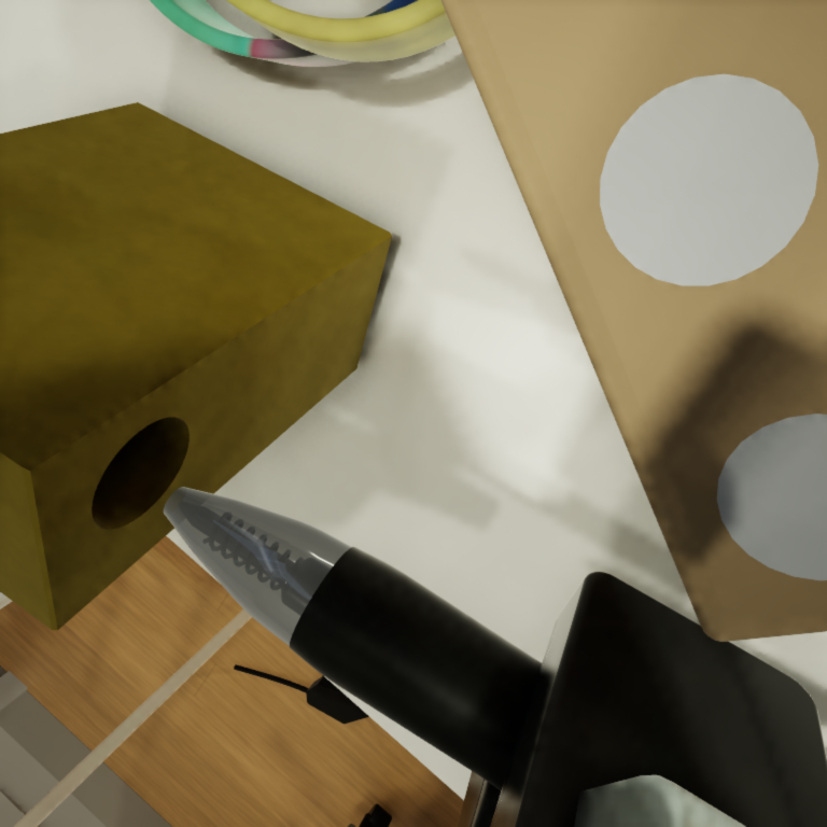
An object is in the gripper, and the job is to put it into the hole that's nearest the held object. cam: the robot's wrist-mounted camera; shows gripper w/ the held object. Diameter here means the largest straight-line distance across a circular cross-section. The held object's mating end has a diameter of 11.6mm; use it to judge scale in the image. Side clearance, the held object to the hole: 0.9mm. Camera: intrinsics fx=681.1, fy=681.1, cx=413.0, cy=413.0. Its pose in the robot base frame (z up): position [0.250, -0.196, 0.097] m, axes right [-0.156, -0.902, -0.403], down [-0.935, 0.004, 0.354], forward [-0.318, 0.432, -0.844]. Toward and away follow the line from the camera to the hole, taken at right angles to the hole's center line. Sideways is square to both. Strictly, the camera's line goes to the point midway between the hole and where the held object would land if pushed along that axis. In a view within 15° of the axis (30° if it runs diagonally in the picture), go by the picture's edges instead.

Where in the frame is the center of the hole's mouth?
[143, 473]
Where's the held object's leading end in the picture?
[174, 500]
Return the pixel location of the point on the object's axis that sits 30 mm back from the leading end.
[434, 667]
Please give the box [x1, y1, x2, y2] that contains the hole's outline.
[92, 417, 189, 529]
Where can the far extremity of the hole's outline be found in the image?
[167, 489]
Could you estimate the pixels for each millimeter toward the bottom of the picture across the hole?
10.0
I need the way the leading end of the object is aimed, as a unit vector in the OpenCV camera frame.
[-0.85, -0.49, 0.18]
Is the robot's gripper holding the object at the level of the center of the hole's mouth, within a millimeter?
No
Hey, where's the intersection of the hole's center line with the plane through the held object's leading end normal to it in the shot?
[185, 500]
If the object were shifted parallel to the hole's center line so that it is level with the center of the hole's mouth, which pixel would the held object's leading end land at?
[132, 472]
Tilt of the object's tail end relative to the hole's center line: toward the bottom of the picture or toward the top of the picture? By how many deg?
Up, 1°
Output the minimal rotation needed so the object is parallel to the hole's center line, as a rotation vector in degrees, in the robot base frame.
[-1, 1, 1]
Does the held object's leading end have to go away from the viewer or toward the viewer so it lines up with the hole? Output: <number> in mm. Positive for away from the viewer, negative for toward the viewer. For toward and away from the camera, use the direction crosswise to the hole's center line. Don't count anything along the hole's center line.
+2
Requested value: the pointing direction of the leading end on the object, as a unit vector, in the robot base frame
[0.53, 0.85, 0.02]
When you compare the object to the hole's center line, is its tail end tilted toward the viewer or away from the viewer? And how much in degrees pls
Away, 1°
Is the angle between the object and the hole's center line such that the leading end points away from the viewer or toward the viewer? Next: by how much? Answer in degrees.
Toward, 1°
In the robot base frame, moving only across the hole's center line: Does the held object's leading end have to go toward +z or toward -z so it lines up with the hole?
-z
